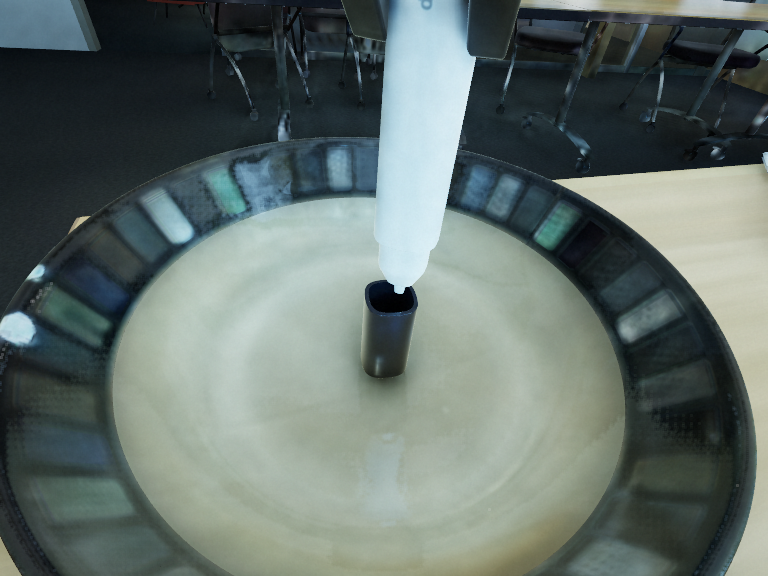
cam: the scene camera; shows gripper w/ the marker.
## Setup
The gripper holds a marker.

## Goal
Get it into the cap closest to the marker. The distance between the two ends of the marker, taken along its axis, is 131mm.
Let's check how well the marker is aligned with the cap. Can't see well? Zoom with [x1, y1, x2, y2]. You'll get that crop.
[330, 210, 510, 390]
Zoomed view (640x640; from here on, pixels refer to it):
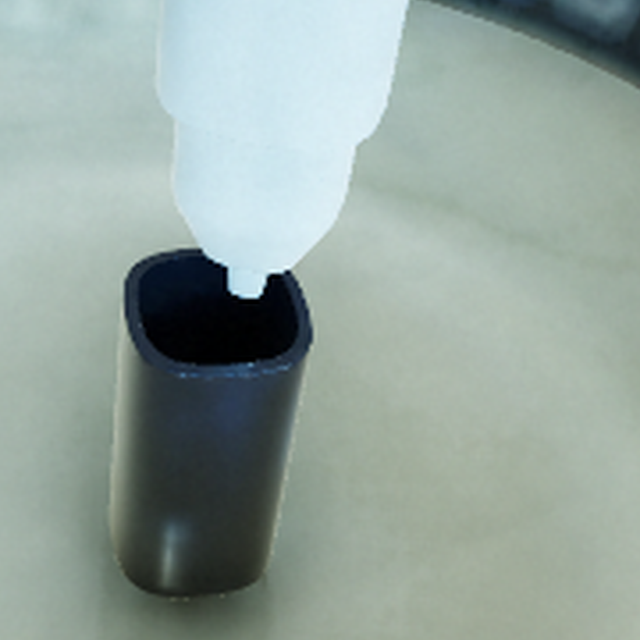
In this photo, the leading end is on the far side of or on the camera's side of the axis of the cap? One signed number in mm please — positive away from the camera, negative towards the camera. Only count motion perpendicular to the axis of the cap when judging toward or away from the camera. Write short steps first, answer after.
Leading end at (245, 289), cap at (217, 308)
Gap along the axis ≈ 4.6 mm
Pushed straight in, it lands at (241, 326)
Its miss has a component of 14.4 px towards the camera
Scale that way ≈ 7.24 px/mm
Offset = 14.4 / 7.24 = 2.0 mm
So: -2.0
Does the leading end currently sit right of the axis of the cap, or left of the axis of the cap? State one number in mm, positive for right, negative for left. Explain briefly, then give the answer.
Leading end at (245, 289), cap at (217, 308)
Gap along the axis ≈ 4.6 mm
Pushed straight in, it lands at (241, 326)
Its miss has a component of 25.9 px right
Scale that way ≈ 10.53 px/mm
Offset = 25.9 / 10.53 = 2.5 mm
So: 2.5
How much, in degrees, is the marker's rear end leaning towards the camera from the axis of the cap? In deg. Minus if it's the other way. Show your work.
Leading end at (245, 289)
20 mm back along its center line: (268, 123)
If it were straight, that would be at (268, 112)
The difference has a component of 10.6 px towards the camera
At about 7.05 px/mm, that's 10.6 / 7.05 = 1.5 mm
Its rear end leans asin(1.5 / 20) = 4° that way, so its leading end points away from the camera
So: 4
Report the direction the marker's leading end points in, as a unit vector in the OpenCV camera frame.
[-0.06, 0.69, 0.72]
